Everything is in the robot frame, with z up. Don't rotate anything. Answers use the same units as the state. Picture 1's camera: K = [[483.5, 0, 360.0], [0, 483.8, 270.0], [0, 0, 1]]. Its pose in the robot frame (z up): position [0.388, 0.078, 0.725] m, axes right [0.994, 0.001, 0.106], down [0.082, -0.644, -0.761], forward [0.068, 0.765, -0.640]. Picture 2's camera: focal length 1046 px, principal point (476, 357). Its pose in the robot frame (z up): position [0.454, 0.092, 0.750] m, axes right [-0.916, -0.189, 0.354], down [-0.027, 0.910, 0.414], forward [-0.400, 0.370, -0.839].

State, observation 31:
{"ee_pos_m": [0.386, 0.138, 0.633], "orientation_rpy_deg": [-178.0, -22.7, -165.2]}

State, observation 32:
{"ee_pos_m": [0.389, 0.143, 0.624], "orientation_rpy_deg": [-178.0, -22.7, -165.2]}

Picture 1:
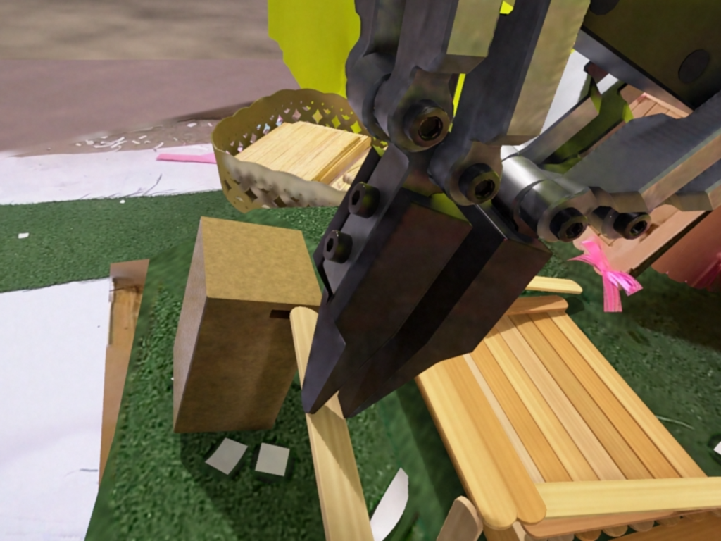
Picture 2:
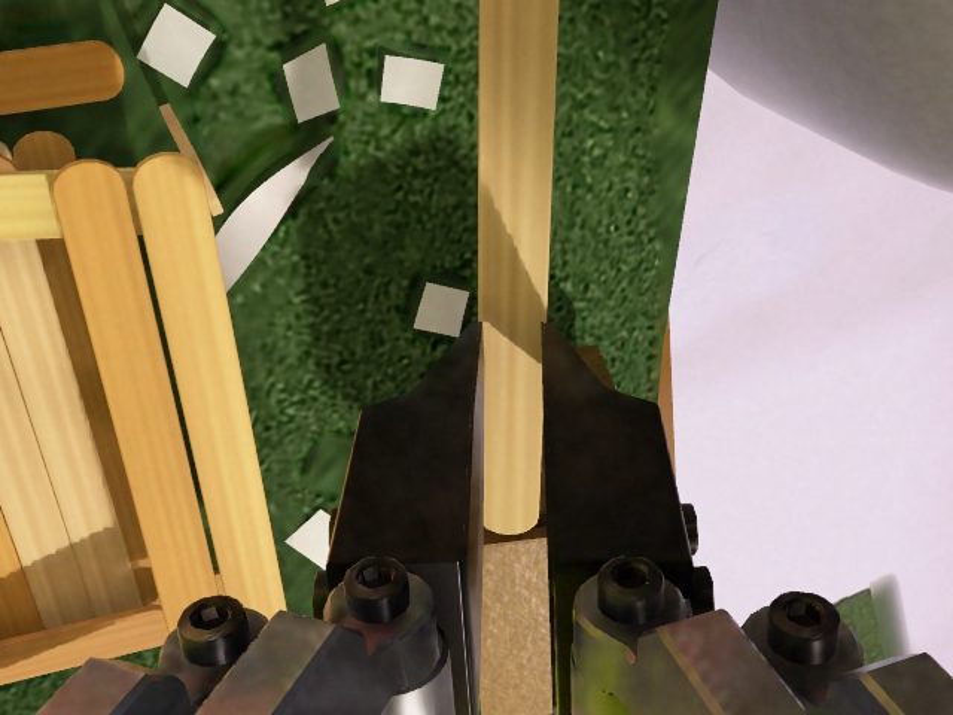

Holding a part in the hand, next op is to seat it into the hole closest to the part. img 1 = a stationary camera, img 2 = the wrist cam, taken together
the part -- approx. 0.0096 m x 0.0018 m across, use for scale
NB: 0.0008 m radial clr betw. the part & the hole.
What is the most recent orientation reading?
[-178.0, -22.7, -165.2]

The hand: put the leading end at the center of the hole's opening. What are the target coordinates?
[0.384, 0.144, 0.621]
